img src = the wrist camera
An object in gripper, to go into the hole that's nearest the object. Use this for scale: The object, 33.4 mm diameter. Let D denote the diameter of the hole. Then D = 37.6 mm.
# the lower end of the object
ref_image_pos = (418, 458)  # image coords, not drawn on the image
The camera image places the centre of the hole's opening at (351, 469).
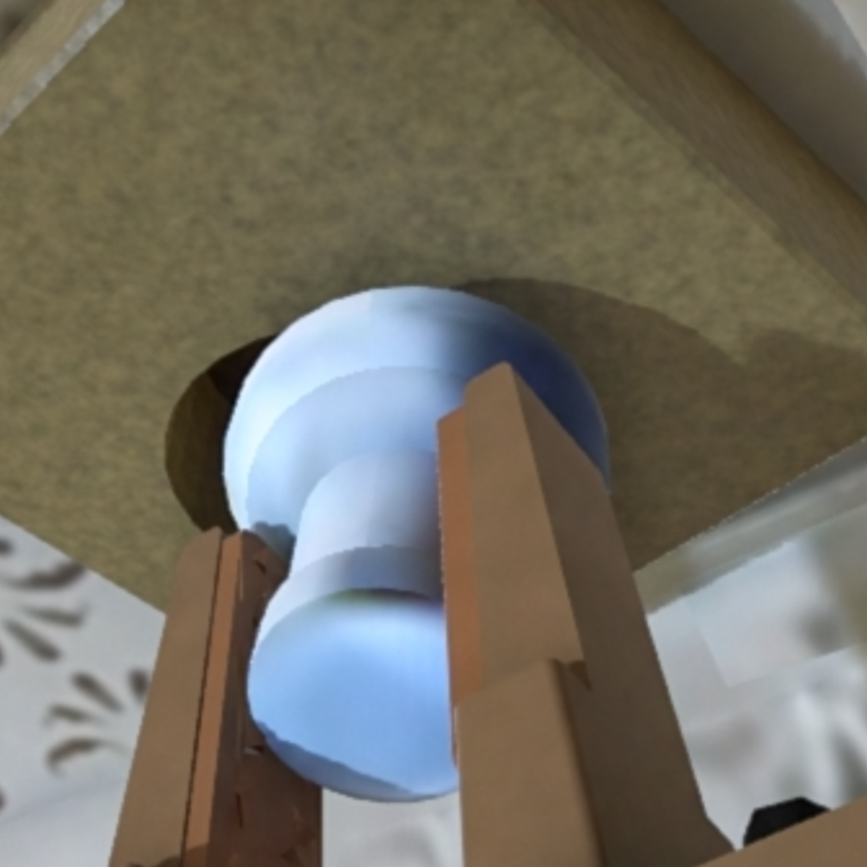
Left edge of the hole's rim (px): (163, 455)

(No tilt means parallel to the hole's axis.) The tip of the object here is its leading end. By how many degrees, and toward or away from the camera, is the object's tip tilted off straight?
14 degrees, away from the camera.

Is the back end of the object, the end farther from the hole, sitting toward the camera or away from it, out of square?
Toward the camera
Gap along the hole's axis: 11.6 mm
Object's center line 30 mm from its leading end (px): (387, 672)
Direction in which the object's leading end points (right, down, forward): [0.10, -0.47, 0.88]

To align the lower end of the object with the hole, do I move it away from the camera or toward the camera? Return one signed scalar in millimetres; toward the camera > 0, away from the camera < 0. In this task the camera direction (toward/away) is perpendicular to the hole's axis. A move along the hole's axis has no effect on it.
-13.8
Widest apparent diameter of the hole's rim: 375 px
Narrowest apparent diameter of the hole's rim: 263 px
